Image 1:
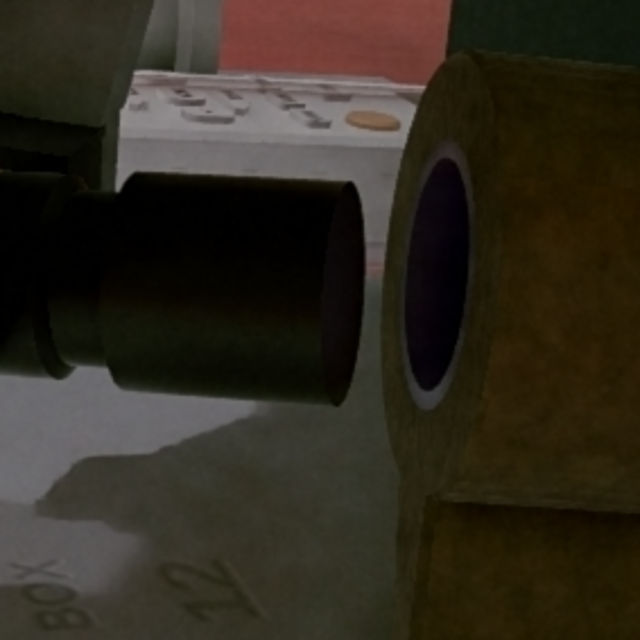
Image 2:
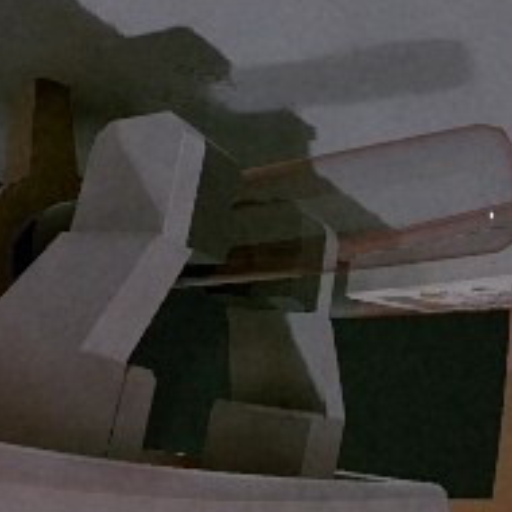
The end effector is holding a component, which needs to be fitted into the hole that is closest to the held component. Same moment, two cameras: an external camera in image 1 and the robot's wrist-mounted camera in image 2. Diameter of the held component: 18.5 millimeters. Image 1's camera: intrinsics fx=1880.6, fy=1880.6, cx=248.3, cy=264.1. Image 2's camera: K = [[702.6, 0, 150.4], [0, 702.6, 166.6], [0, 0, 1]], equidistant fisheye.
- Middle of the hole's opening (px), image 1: [435, 274]
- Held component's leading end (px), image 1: [344, 293]
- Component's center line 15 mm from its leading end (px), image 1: [168, 283]
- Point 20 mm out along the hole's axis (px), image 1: [196, 253]
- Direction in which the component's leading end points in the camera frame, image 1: [0.97, 0.06, -0.24]
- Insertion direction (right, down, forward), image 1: [0.98, 0.08, 0.16]
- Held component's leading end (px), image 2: [68, 250]
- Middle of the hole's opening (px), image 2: [57, 262]
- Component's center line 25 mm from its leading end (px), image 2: [168, 236]
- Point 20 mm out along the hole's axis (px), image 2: [95, 259]
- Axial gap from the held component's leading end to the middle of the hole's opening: 0.0076 m
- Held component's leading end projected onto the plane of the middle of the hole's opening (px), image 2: [55, 251]
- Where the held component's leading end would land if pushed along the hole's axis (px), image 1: [434, 301]
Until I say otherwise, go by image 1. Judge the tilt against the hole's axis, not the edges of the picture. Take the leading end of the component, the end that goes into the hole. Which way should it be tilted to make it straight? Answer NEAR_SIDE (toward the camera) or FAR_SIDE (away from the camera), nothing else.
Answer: FAR_SIDE
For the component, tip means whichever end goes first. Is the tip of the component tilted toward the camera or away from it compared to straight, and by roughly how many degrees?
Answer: Toward the camera, 23°
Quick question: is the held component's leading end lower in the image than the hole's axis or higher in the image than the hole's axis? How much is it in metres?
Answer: 0.0022 m lower
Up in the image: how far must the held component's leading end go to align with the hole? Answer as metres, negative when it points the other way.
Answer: 0.0022
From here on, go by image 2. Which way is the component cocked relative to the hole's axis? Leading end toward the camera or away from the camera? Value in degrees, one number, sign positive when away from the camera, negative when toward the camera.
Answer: -23
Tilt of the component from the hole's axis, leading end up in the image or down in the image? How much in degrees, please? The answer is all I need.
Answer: 1° down
